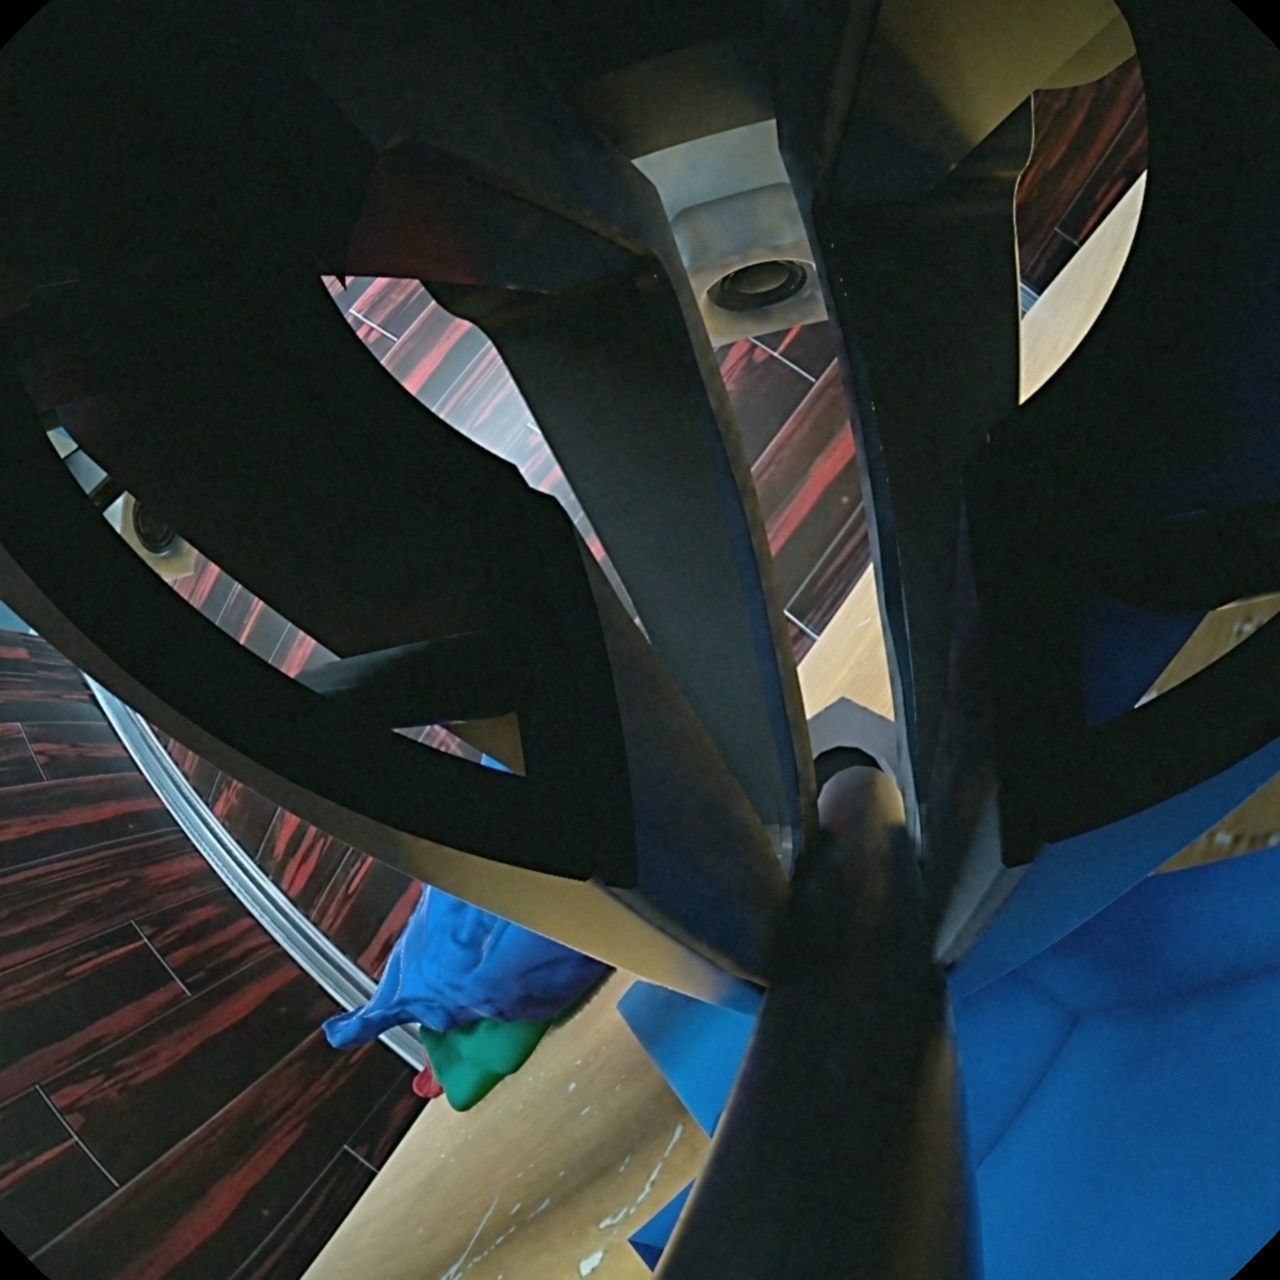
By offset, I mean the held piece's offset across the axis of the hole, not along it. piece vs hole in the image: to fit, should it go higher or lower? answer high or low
high

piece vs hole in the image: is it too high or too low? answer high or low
low

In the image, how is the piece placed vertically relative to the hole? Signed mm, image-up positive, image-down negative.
-0.7 mm

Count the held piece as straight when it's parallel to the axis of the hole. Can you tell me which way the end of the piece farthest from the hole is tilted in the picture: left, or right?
Left

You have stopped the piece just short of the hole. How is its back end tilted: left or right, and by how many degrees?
Left, 4.5°

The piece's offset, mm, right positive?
1.0 mm

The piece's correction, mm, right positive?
-1.0 mm

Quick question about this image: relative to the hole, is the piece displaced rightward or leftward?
It's displaced rightward.

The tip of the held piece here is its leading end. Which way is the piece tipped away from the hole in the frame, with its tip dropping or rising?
rising

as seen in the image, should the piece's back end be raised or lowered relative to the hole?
it should be raised.

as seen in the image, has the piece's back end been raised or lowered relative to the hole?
it's been lowered.
